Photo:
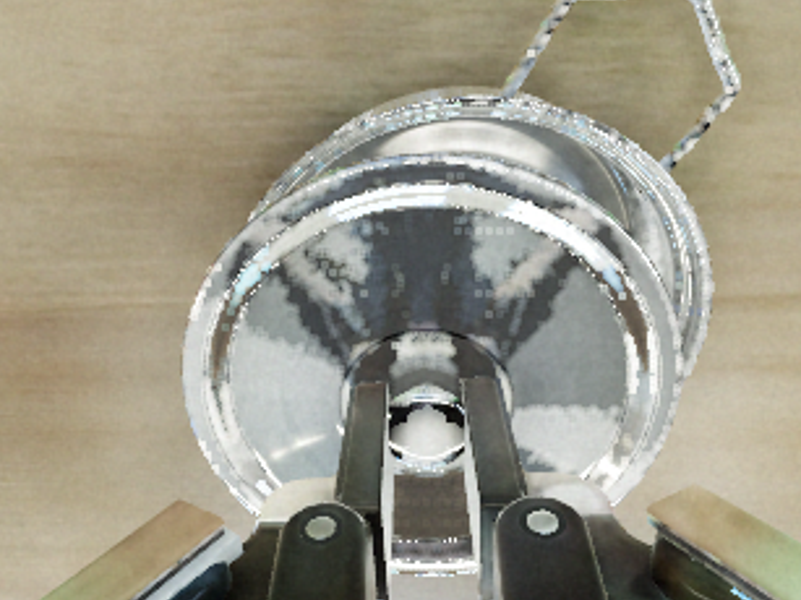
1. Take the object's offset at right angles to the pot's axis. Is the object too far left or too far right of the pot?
left
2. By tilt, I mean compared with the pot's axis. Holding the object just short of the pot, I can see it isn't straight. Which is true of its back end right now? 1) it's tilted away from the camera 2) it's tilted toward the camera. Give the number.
2
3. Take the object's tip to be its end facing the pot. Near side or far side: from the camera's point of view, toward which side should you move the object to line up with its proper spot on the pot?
Near side
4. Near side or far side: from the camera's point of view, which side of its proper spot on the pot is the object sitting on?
Far side
